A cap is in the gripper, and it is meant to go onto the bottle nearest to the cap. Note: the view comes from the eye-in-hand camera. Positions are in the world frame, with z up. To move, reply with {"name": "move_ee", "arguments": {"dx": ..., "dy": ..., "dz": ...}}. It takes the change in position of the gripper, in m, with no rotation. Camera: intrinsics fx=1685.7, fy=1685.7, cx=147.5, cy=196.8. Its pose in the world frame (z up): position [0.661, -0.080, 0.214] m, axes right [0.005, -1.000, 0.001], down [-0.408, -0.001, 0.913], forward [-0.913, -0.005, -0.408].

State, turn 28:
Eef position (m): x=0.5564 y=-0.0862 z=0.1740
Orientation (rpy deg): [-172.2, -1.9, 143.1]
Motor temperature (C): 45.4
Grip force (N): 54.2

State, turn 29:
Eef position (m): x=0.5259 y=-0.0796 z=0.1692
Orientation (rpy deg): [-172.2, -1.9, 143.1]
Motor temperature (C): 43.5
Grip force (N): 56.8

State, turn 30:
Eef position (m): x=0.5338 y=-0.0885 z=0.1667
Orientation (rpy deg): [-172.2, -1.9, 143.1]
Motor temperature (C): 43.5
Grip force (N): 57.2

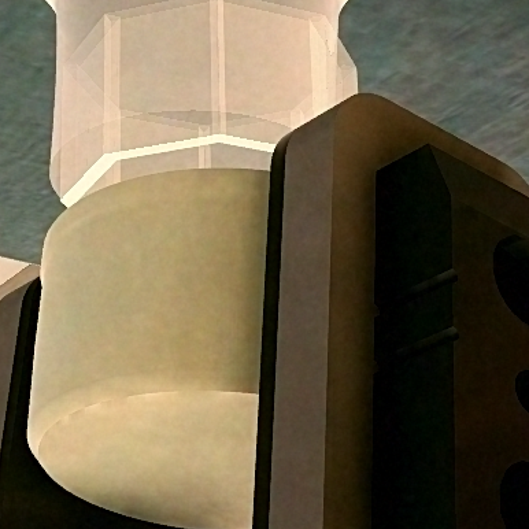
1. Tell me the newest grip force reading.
57.2 N

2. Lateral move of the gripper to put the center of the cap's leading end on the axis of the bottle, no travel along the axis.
{"name": "move_ee", "arguments": {"dx": -0.0069, "dy": 0.0016, "dz": 0.0000}}
